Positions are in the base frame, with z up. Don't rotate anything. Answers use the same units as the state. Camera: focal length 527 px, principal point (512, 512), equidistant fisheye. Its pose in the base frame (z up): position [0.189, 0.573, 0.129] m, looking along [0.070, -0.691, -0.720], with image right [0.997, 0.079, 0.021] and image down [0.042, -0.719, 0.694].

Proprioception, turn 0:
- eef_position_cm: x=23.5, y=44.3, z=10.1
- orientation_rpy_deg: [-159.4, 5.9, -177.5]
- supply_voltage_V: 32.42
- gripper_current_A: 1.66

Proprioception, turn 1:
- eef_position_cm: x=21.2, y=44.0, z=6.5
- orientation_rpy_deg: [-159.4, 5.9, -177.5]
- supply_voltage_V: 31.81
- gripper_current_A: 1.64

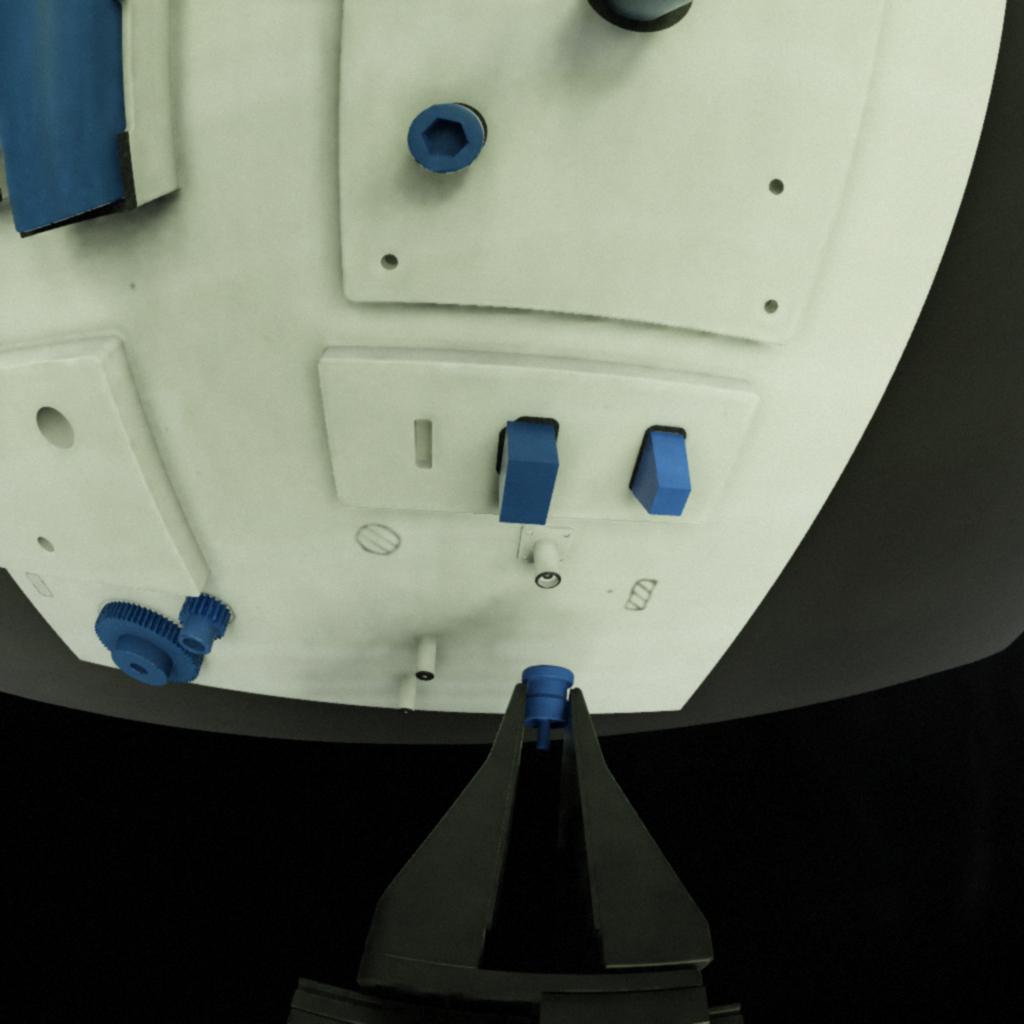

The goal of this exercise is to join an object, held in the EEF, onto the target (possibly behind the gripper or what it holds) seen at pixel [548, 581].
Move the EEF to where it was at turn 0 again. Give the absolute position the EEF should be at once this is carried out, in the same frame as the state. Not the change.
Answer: x=23.5, y=44.3, z=10.1
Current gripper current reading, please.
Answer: 1.64 A
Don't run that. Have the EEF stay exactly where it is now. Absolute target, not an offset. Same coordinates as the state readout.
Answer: x=21.2, y=44.0, z=6.5
